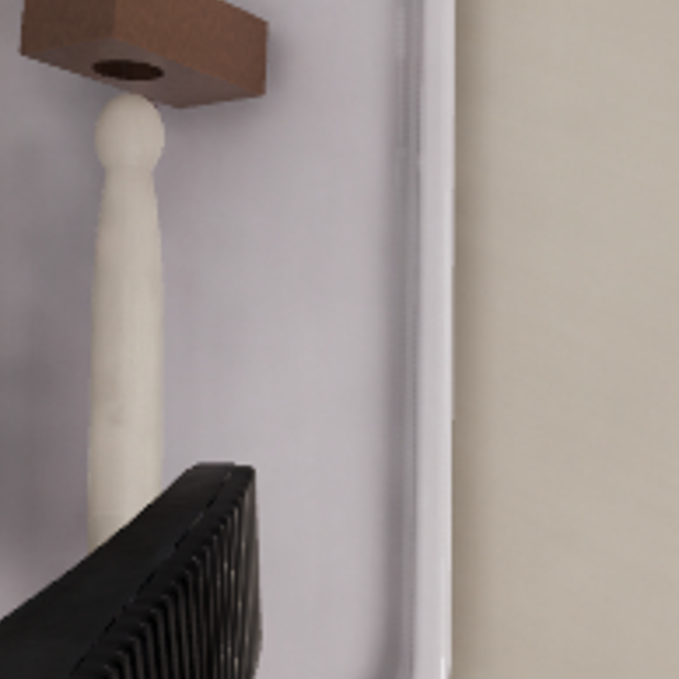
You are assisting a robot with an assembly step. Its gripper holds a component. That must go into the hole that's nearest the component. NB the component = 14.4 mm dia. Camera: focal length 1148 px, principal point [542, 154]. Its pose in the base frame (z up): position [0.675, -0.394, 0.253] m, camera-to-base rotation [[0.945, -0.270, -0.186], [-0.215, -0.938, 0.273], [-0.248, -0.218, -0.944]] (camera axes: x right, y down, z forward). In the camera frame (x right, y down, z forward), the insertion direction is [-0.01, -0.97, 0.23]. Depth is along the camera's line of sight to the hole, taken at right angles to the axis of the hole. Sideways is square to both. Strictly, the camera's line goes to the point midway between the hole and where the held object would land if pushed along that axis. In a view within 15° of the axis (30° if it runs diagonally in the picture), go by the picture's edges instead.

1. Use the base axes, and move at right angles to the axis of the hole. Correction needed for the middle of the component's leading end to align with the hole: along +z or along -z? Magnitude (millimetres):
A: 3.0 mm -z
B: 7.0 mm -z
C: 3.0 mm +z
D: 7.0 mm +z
A
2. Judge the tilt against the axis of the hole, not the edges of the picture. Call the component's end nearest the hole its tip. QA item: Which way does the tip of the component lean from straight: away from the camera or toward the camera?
The tip leans 2.8° away from the camera.
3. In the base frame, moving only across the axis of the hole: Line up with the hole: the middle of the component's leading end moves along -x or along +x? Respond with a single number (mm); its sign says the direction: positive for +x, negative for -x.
-3.0
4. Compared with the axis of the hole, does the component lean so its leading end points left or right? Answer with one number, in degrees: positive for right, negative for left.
-3.2
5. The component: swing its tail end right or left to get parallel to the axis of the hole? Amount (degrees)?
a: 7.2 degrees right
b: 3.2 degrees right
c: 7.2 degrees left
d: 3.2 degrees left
d
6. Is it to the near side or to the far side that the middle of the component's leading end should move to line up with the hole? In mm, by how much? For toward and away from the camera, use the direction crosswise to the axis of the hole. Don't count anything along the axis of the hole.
Hard to tell from this view: probably between 1.0 mm to the near side and 11.0 mm to the far side. A closer look or another angle would help.
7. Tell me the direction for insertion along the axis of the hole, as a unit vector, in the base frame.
[0.21, 0.98, 0.00]
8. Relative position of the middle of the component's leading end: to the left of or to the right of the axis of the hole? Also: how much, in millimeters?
right, 0.8 mm
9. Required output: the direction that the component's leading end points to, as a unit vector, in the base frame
[0.14, 0.99, -0.01]
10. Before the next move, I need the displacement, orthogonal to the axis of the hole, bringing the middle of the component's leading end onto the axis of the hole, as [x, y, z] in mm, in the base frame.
[-3.0, 0.6, -3.0]
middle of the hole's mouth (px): [128, 70]
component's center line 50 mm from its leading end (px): [127, 319]
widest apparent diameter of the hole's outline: 72 px
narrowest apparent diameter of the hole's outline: 19 px
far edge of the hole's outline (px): [127, 80]
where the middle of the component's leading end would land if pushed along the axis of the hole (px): [132, 65]
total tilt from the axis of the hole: 4.3 degrees
